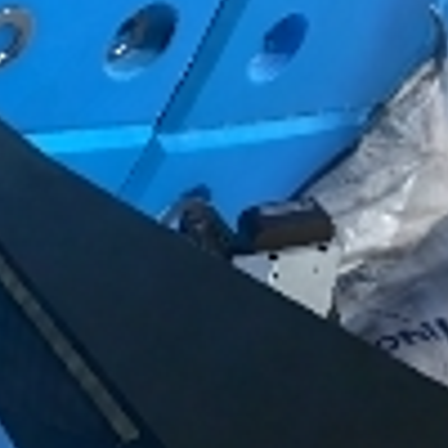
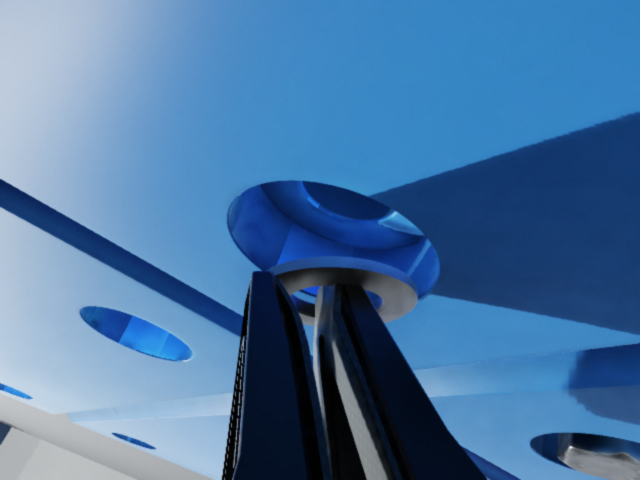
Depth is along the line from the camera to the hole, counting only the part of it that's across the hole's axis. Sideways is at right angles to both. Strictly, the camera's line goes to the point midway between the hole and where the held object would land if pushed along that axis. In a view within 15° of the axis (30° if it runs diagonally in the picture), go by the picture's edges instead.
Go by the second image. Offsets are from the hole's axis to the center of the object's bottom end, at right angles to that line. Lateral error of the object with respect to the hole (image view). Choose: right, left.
Right
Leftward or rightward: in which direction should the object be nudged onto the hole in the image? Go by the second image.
Leftward
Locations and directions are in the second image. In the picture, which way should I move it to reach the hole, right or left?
left
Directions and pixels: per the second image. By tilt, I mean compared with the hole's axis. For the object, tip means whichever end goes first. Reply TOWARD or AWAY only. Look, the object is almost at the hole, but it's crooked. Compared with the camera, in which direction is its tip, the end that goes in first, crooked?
TOWARD
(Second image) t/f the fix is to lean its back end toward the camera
true
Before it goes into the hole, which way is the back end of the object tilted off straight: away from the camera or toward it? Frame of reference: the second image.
The back end is tilted 4° away from the camera.
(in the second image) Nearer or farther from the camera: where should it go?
nearer
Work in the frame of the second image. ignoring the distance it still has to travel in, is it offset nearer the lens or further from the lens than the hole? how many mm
further from the lens, 4 mm
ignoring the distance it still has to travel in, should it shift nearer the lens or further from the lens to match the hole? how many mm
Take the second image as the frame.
nearer the lens, 4 mm
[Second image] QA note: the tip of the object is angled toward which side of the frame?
Left
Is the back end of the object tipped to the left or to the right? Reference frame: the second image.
right
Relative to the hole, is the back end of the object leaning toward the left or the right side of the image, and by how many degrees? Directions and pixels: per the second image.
Toward the right side, 14 degrees
